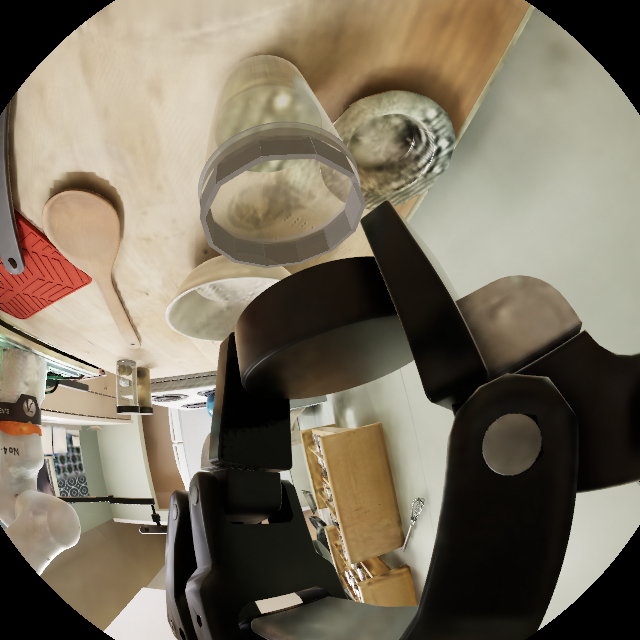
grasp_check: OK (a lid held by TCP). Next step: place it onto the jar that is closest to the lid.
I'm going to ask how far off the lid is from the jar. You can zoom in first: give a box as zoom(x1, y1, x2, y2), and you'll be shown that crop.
zoom(120, 90, 500, 470)
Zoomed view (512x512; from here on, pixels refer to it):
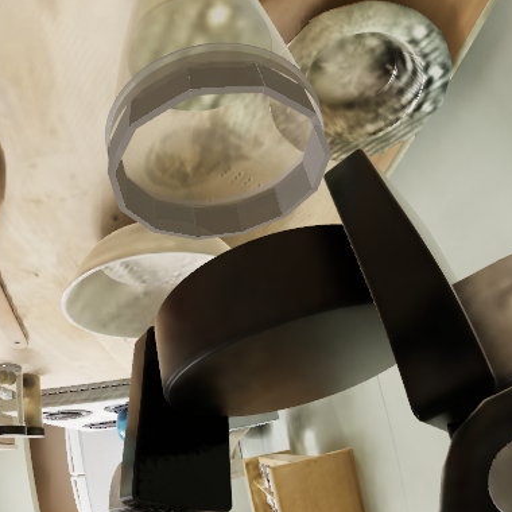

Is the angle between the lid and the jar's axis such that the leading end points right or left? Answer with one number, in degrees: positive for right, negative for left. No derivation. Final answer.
-3

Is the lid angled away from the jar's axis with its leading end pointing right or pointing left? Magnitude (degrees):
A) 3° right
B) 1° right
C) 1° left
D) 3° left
D

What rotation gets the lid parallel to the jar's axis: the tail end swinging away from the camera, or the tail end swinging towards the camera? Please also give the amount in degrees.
8° away

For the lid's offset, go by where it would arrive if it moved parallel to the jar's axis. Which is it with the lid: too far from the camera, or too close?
Too far from the camera, 12.0 mm.

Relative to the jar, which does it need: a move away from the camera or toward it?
toward
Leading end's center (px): (288, 315)
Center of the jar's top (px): (222, 179)
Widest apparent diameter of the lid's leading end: 264 px
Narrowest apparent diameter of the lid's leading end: 126 px
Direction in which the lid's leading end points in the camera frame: [-0.25, -0.85, 0.46]
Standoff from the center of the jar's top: 26.3 mm
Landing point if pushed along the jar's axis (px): (259, 206)
